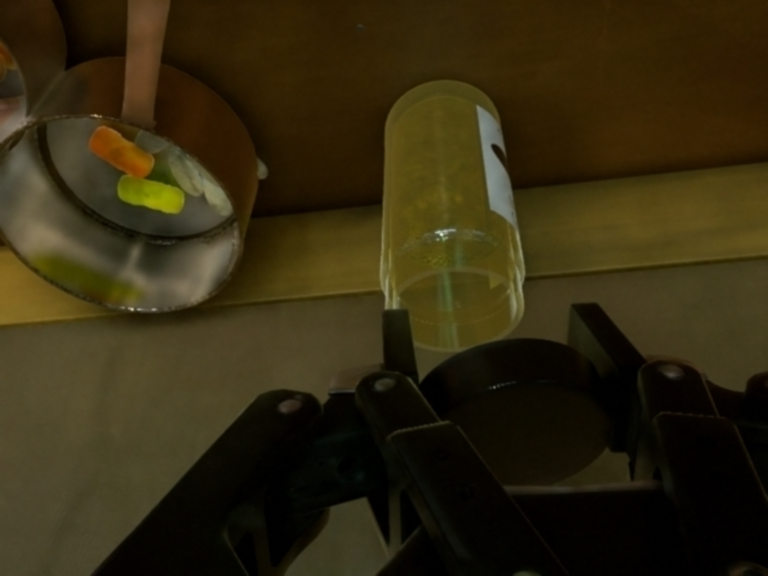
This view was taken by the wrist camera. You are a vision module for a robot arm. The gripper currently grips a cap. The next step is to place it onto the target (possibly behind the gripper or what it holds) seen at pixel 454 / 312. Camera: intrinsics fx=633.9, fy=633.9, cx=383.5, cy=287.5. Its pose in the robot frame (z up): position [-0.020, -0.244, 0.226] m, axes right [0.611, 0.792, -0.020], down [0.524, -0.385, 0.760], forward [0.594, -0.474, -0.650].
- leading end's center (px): (504, 401)
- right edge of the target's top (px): (524, 306)
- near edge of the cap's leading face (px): (500, 338)
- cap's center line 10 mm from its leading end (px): (513, 437)
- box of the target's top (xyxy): [385, 266, 524, 352]
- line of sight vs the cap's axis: 55°
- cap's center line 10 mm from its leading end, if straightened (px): (509, 440)
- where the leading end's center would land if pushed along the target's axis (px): (491, 292)
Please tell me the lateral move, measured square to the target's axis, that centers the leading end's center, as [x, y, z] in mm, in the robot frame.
[1.6, -12.9, 0.0]
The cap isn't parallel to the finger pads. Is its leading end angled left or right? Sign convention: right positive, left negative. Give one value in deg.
-2
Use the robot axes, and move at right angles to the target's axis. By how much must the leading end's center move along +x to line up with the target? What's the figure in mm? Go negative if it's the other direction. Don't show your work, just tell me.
2
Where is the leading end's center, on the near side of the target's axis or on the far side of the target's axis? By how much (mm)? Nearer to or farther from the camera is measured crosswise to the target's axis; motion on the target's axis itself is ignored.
7 mm to the near side
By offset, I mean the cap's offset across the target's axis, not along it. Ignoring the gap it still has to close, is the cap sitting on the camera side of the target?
Yes
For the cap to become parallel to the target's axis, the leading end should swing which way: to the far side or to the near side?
near side
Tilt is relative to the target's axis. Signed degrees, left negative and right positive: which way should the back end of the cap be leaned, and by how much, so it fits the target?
-6°
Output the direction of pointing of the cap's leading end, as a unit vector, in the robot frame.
[0.04, -0.14, -0.99]
